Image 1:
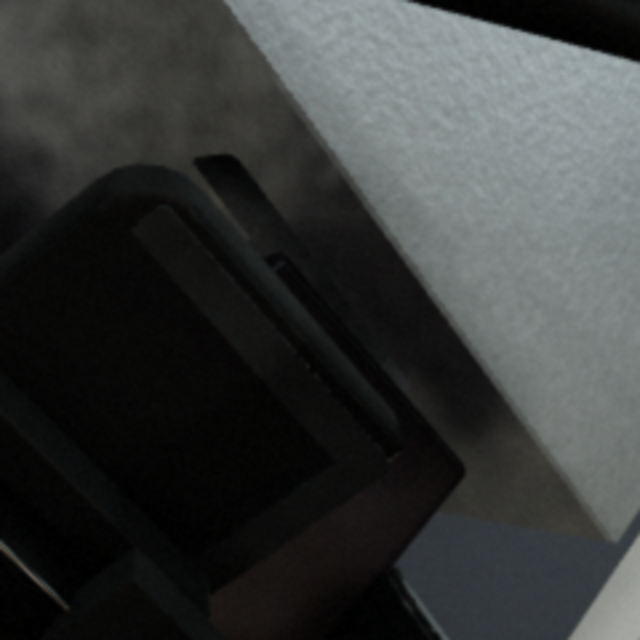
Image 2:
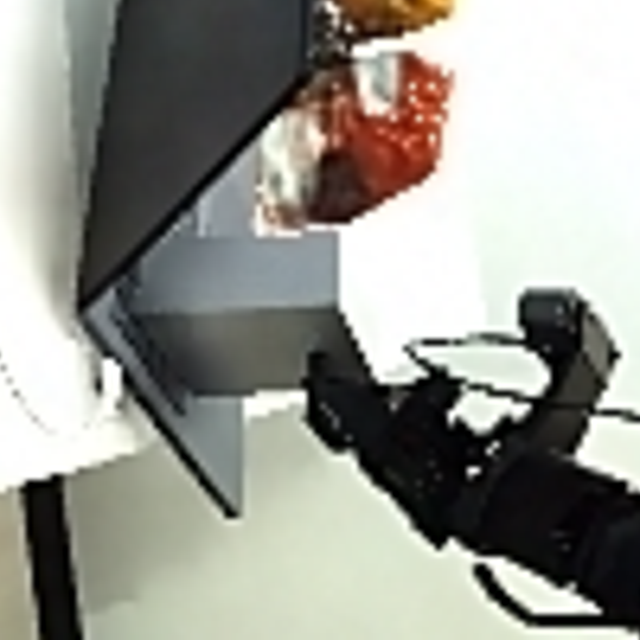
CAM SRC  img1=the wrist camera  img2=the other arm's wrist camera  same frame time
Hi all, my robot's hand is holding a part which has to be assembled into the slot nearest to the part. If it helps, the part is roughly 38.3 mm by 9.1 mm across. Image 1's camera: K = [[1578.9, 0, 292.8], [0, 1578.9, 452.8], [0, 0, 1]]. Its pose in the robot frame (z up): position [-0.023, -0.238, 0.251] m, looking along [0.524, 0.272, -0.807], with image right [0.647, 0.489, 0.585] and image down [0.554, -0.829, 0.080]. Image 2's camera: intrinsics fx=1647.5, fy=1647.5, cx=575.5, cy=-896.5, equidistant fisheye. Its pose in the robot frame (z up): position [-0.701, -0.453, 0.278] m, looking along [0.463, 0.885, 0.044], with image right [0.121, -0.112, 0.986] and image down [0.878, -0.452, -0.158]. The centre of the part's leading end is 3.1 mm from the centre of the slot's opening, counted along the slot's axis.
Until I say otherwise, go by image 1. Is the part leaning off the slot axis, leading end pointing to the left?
no
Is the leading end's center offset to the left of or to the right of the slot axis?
right
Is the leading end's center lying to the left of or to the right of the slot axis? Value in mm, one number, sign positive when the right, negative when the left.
+12.0
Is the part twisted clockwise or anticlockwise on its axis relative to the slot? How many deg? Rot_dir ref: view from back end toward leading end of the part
anticlockwise, 6.4°
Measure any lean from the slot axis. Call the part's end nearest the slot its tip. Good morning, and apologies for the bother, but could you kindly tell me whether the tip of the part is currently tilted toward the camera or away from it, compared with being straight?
Toward
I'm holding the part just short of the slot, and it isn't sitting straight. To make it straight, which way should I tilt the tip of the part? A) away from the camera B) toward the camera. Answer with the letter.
A
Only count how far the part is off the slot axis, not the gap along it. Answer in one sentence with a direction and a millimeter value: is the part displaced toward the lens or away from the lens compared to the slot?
It is displaced 1.6 mm away from the lens.
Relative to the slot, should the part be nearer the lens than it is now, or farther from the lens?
Nearer
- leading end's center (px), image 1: (364, 362)
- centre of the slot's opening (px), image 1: (304, 277)
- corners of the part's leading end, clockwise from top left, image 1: (248, 249), (284, 246), (475, 471), (434, 466)
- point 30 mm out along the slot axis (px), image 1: (153, 461)
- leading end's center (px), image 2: (332, 366)
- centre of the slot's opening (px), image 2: (317, 351)
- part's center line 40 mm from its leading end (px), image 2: (326, 437)
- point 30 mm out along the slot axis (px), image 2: (316, 404)
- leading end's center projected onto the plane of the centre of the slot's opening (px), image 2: (332, 361)
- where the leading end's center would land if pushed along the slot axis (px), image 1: (378, 344)
